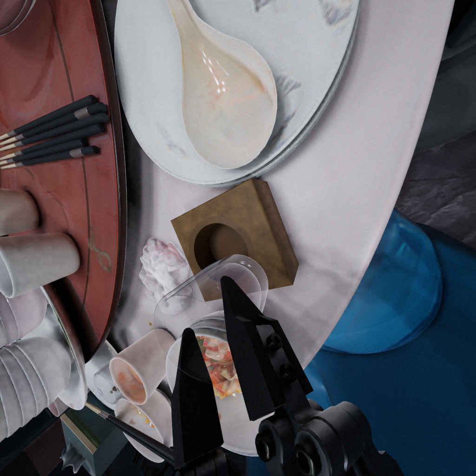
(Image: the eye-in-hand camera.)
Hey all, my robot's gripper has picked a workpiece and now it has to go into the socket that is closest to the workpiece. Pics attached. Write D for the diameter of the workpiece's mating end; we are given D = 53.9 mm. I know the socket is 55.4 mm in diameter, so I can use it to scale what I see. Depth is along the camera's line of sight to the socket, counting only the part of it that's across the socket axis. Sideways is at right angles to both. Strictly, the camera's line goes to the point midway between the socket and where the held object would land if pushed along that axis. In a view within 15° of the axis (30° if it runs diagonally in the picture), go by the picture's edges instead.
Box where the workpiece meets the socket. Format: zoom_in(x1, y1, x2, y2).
zoom_in(120, 210, 310, 400)
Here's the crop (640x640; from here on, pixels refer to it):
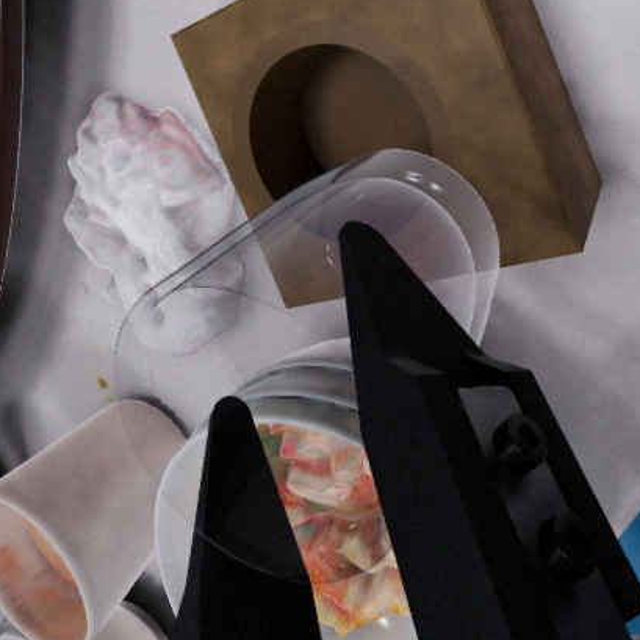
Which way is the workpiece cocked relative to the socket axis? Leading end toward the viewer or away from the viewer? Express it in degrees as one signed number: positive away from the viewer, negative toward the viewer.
1
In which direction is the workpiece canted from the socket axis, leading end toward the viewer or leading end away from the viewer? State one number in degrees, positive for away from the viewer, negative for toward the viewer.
1
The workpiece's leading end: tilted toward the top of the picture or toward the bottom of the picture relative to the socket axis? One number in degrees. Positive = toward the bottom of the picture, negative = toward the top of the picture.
-1
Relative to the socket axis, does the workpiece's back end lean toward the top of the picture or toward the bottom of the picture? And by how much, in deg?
down, 1 degree
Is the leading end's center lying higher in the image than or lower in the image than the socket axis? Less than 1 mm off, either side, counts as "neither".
lower
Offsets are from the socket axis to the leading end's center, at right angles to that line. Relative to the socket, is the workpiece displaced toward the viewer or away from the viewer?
Toward the viewer
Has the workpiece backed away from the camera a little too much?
No
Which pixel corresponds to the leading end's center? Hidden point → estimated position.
[406, 238]
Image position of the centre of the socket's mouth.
[334, 147]
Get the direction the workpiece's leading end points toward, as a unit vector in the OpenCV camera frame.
[0.38, -0.23, 0.89]
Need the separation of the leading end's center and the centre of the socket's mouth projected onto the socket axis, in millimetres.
2 mm
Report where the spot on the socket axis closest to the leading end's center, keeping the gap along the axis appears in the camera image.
[331, 149]
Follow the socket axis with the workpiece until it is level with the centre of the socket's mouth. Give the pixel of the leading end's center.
[409, 235]
